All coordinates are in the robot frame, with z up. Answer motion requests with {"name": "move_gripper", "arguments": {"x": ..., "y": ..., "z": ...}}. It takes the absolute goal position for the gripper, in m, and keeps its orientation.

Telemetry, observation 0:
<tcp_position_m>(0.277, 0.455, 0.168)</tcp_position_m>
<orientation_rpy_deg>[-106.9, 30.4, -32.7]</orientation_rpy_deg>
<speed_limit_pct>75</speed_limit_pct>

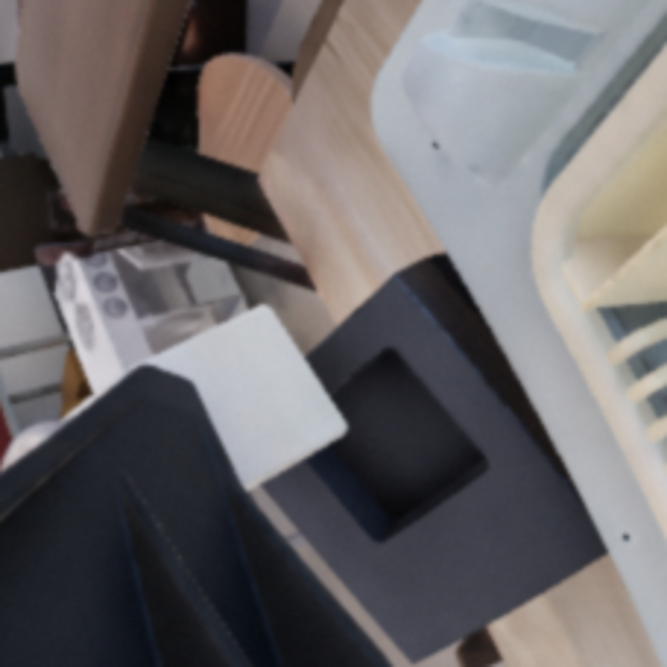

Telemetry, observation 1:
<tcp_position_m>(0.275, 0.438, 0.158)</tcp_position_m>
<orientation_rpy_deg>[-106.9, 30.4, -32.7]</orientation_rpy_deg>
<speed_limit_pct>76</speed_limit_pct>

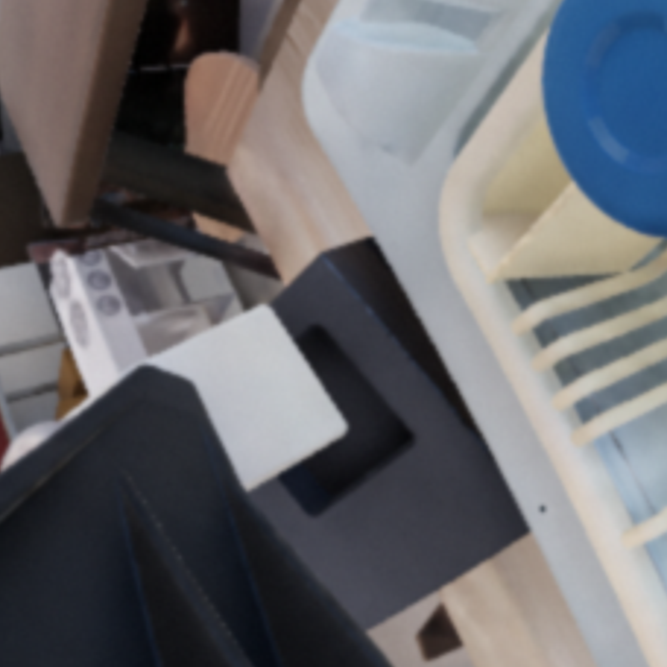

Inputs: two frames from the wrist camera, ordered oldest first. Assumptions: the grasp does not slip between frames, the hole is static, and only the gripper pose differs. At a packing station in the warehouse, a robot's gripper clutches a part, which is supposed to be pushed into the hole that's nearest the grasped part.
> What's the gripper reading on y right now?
0.438
